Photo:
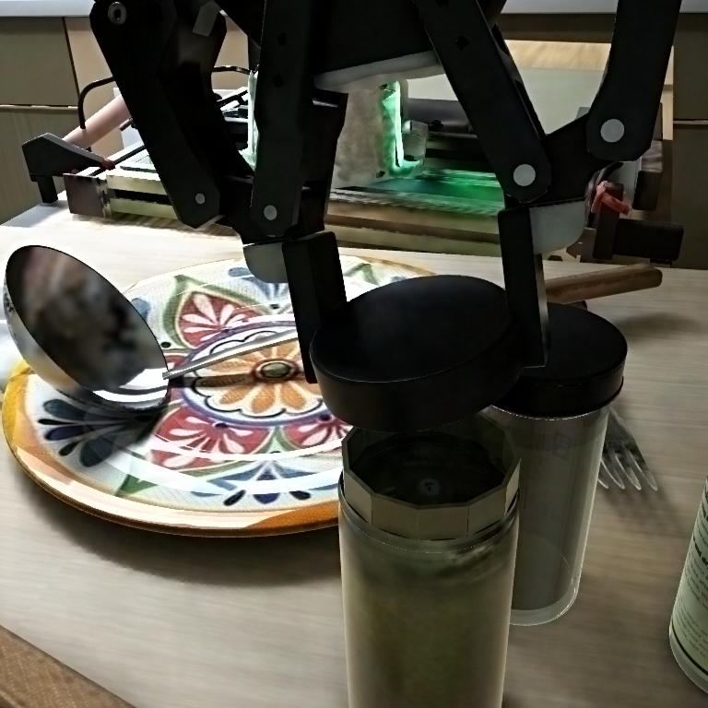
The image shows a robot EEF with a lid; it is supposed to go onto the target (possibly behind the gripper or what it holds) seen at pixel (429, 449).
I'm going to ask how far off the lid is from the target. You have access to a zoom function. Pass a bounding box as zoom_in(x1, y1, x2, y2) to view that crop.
zoom_in(220, 200, 600, 580)
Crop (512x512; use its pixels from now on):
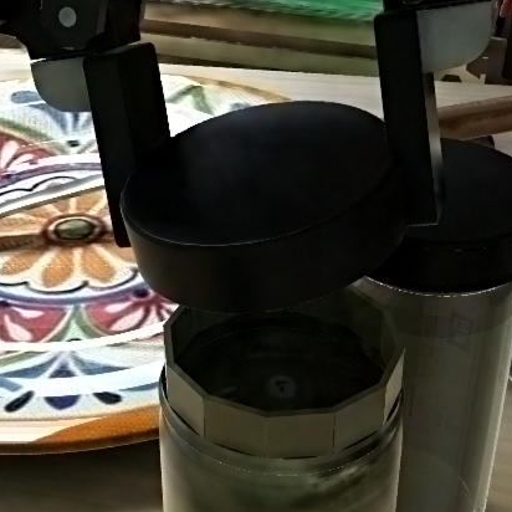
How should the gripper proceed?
Swing the lid's top 12° right, pivoting on its lower end. Shift the lid 2.3 mm right and 7.6 mm towards the camera. Then guide it straight on.
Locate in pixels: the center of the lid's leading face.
[270, 227]
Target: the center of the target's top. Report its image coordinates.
[281, 336]
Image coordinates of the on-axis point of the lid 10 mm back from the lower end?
[259, 181]
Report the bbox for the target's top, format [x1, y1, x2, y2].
[163, 270, 402, 416]
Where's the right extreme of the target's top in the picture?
[403, 339]
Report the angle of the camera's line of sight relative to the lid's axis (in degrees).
58
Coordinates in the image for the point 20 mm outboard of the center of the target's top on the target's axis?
[283, 245]
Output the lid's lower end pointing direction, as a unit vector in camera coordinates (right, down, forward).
[0.24, 0.84, 0.49]
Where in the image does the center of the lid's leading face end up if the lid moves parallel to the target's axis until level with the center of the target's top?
[269, 311]
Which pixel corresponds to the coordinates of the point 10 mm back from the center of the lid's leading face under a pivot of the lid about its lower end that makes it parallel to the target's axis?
[271, 179]
